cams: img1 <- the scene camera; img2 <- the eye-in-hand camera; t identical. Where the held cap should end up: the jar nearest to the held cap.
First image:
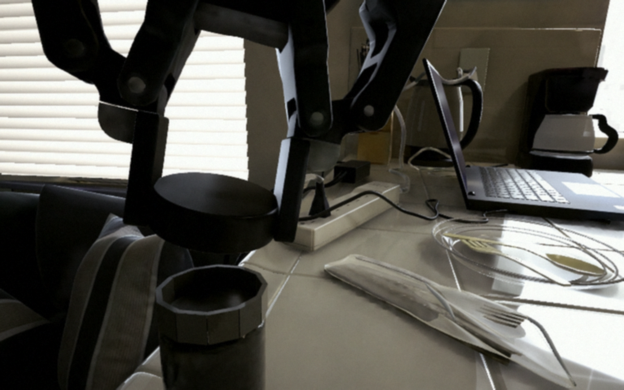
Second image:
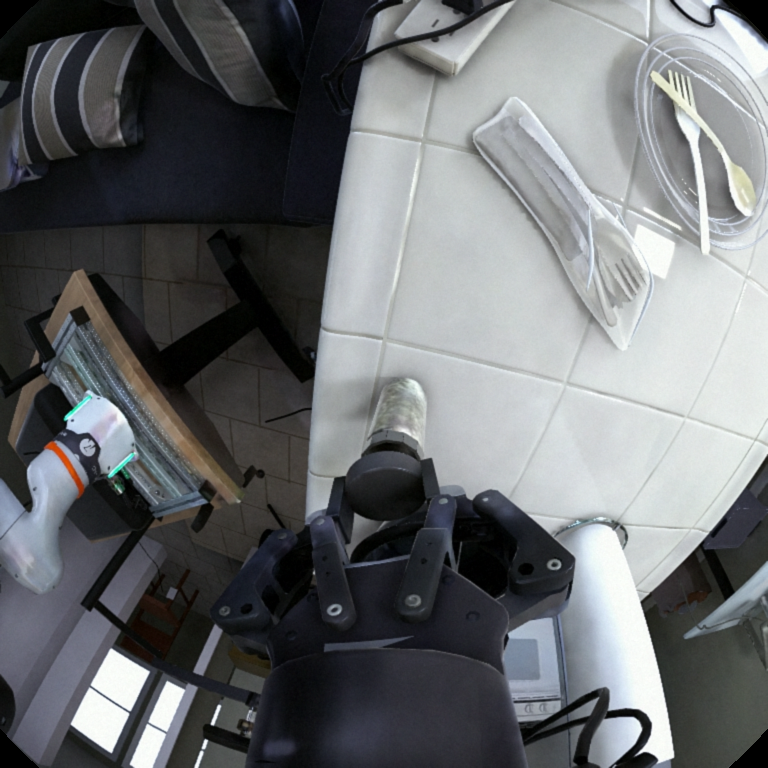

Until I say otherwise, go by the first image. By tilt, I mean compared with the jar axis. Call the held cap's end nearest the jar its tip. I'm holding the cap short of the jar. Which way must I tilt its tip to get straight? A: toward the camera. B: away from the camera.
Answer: A
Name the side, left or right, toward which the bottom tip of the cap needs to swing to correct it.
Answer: right
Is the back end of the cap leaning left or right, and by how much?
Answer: Right, 10°
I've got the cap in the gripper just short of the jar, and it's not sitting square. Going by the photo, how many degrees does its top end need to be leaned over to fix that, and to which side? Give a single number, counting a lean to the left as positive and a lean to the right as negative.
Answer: 10°
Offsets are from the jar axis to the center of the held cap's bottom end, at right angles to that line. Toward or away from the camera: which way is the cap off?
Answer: Away from the camera
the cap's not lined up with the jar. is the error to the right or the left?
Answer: to the right
